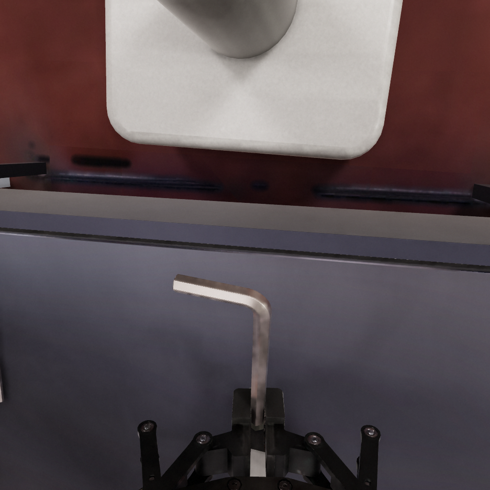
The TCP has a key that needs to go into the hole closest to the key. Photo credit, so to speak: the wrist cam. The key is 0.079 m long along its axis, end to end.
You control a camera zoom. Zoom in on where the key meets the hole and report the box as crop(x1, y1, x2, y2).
crop(170, 340, 310, 480)
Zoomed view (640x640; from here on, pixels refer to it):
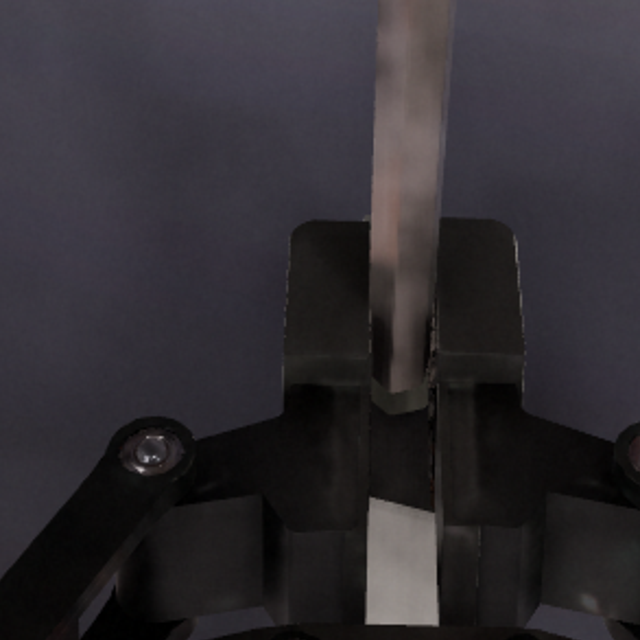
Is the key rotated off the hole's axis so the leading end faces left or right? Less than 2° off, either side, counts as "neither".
neither
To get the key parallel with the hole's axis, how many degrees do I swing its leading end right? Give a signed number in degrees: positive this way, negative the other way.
1
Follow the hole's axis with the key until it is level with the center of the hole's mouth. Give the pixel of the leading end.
[396, 431]
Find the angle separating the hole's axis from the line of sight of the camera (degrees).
40°
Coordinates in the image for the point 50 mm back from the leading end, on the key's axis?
[414, 50]
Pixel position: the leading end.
[398, 364]
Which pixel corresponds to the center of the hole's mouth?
[398, 384]
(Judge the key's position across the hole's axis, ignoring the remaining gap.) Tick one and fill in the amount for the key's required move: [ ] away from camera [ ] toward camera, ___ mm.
Away from camera, 5.3 mm
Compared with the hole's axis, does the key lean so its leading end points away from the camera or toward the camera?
away
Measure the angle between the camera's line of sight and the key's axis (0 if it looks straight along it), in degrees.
26°
